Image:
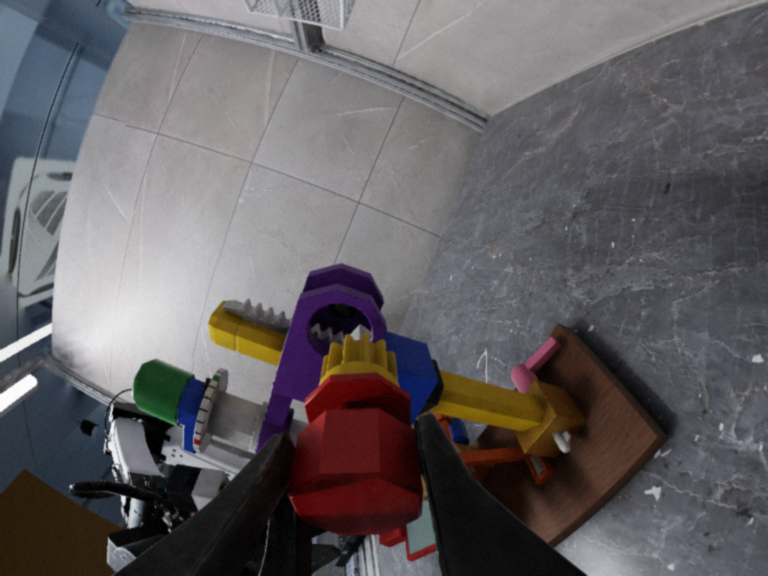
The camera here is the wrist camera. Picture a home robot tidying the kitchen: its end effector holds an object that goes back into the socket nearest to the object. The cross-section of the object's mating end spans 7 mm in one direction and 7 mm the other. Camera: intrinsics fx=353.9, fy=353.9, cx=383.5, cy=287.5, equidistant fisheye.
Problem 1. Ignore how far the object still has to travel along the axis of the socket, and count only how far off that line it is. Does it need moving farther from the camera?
Yes.

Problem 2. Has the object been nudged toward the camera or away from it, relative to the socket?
Toward it

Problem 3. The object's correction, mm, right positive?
-9.0 mm

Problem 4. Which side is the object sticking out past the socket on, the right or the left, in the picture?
right

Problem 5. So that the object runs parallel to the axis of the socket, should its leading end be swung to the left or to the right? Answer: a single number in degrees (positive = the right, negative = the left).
-1

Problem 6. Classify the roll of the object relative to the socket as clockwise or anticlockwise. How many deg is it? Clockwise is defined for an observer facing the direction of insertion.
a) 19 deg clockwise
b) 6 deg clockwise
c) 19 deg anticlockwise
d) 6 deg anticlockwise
a

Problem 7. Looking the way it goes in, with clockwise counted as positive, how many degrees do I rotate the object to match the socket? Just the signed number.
-19

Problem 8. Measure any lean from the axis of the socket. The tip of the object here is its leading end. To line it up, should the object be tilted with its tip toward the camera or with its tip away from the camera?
Tilt it 3° with its tip away from the camera.
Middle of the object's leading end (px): [361, 330]
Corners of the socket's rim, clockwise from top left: [338, 297], [352, 302], [347, 314], [333, 309]
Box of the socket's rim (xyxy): [333, 297, 352, 314]
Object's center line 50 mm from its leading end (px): [358, 415]
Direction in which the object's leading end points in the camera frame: [-0.04, -0.43, 0.90]
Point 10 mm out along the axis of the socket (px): [342, 314]
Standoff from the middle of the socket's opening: 32.3 mm
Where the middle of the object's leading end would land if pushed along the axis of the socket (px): [361, 298]
